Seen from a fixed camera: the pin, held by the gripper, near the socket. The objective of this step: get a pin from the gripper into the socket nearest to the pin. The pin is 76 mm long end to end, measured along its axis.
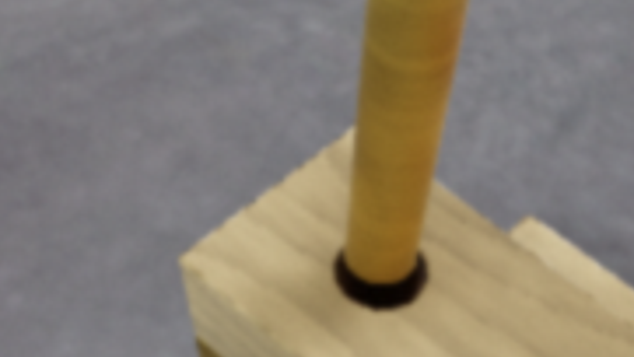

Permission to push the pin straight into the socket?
No. Swing the pin's rear end 2 degrees left and 2 degrees away from the camera, pivoting on its bottom. Then slide it straight in.
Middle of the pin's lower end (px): (379, 262)
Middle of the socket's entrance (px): (381, 270)
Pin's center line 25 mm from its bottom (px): (411, 39)
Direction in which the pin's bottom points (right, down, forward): [-0.14, 0.48, 0.86]
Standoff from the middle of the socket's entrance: 1.2 mm
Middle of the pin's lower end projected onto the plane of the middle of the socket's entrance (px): (378, 270)
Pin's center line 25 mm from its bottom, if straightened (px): (397, 25)
